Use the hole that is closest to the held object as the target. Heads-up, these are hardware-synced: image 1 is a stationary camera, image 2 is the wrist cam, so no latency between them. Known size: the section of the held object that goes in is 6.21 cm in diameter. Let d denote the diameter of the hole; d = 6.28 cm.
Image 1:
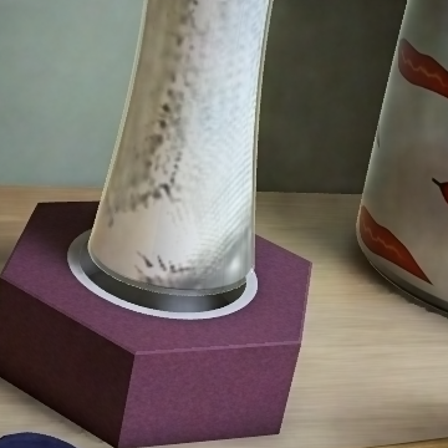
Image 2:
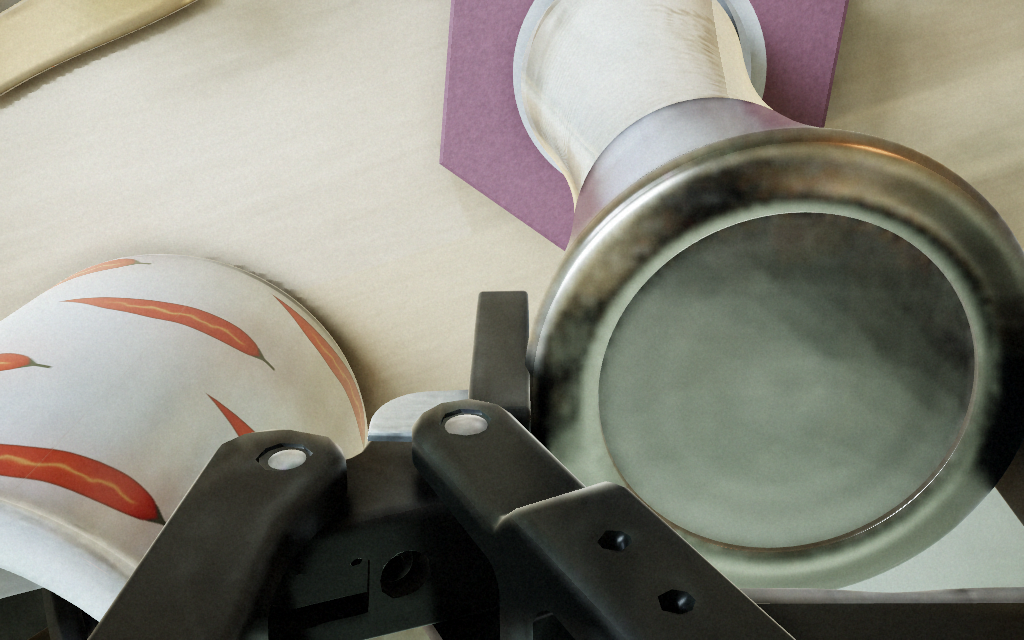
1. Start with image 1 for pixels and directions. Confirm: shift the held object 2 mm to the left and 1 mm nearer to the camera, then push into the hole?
Not yet. Tilt the held object's rear end 2° to the right and 3° nearer to the camera, pivoting on its leading end. Then make that move, and guide it straight in.
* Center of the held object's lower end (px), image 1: (170, 258)
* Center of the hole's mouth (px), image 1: (163, 267)
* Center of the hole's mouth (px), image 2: (639, 74)
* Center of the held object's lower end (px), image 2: (631, 80)
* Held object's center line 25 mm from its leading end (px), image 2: (641, 100)
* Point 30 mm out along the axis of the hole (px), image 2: (647, 91)
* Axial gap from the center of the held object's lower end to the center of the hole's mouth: 4 mm
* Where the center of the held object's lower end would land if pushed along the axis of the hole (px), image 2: (630, 78)
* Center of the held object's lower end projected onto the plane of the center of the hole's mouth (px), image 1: (169, 267)
